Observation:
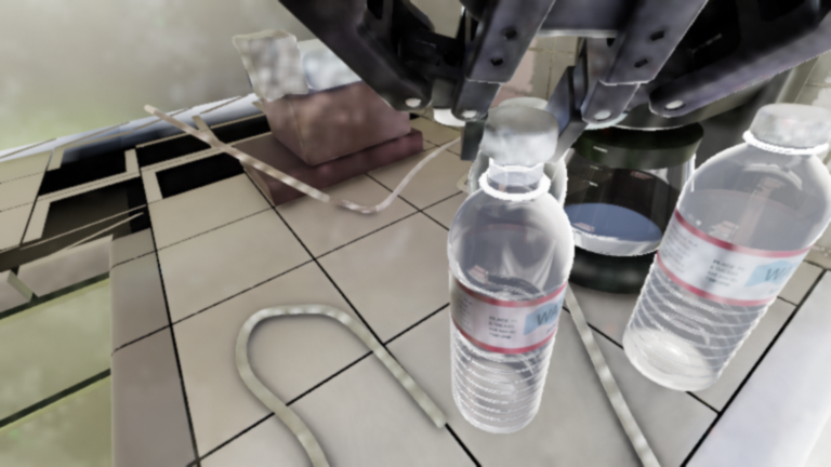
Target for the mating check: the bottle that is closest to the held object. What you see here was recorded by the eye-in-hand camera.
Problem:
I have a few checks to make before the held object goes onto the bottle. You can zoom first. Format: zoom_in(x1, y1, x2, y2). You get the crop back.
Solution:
zoom_in(440, 80, 590, 230)
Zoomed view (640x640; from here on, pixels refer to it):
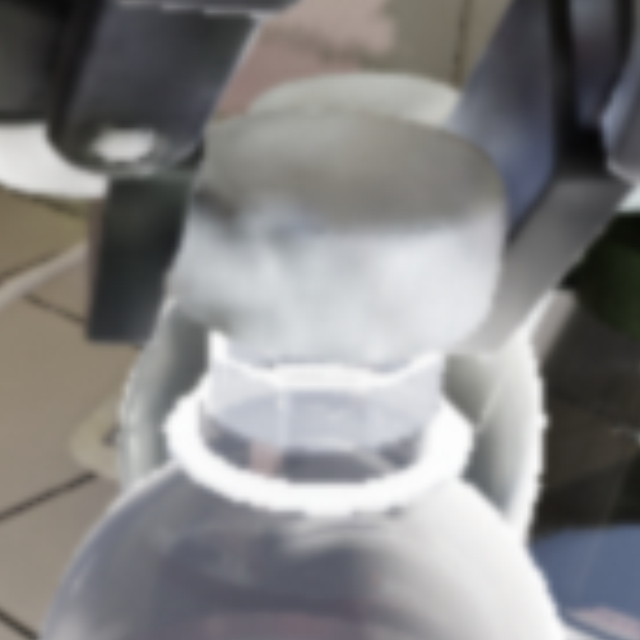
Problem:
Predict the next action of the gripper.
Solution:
Swing the held object's upper end 5.3° left and 4.3° to the far side, pivoting on its leading end. Shift the held object 1 mm right and 13 mm to the far side. Then guide it straight on.
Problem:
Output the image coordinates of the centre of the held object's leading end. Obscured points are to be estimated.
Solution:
[321, 282]
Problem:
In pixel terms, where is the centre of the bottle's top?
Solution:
[323, 337]
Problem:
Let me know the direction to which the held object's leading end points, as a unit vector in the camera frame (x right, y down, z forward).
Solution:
[0.01, 0.75, 0.67]
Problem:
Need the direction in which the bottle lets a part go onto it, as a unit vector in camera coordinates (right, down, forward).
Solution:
[0.08, 0.80, 0.59]
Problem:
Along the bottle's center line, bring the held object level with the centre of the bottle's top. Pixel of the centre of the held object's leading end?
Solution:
[311, 395]
